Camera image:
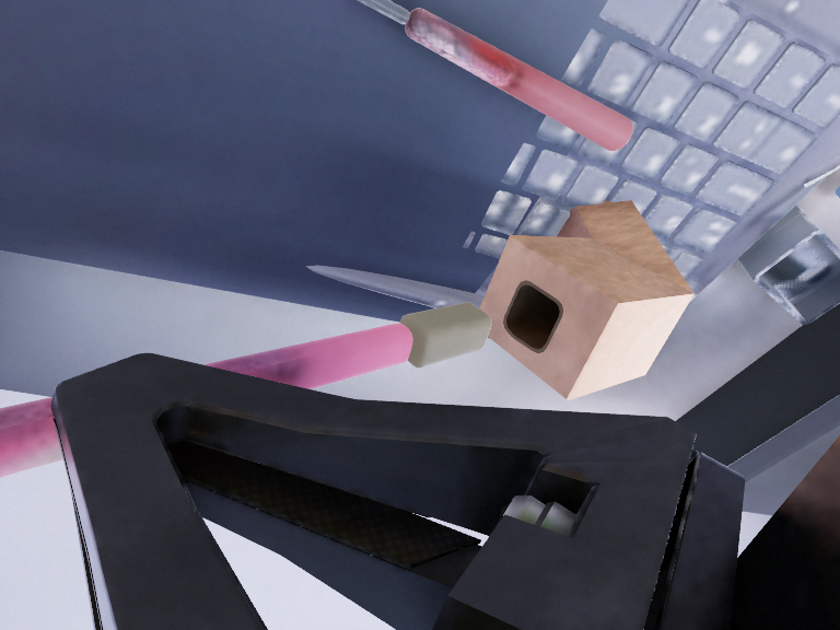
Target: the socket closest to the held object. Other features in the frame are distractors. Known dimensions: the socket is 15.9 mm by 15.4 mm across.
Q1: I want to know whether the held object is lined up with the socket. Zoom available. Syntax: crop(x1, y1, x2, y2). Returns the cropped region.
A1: crop(290, 120, 620, 450)
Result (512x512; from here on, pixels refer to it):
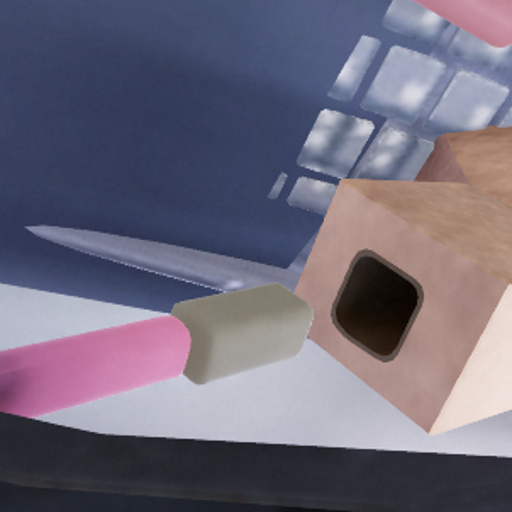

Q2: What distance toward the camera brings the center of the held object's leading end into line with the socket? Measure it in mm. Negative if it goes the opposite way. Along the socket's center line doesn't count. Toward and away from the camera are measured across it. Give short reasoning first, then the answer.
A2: Leading end at (287, 319), socket at (374, 306)
Gap along the axis ≈ 28.4 mm
Pushed straight in, it lands at (389, 305)
Its miss has a component of 14.6 px toward the camera
Scale that way ≈ 4.46 px/mm
Offset = 14.6 / 4.46 = 3.3 mm
=> -3.3

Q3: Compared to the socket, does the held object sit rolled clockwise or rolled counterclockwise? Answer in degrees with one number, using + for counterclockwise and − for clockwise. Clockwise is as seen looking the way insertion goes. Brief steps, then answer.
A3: Across its leading end, its midline runs from (278, 345) to (296, 292)
Matched to the socket, that would run from (278, 344) to (297, 292)
So it's rolled about 1° counterclockwise
=> 1

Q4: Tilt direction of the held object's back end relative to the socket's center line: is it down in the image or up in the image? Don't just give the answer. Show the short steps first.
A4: Leading end at (287, 319)
50 mm back along its center line: (21, 388)
If it were straight, that would be at (16, 356)
The difference has a component of 33.2 px down in the image
At about 8.22 px/mm, that's 33.2 / 8.22 = 4.0 mm
Its back end leans asin(4.0 / 50) = 5° that way, so its leading end points up in the image
=> Down

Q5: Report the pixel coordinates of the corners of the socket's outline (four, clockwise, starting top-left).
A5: (361, 249), (423, 291), (387, 364), (330, 320)

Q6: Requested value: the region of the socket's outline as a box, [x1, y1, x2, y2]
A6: [330, 249, 423, 364]

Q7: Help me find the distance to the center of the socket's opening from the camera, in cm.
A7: 16.2 cm

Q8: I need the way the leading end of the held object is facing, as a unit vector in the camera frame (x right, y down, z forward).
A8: [0.72, -0.16, 0.68]

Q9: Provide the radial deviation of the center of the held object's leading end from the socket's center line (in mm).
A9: 3.3 mm
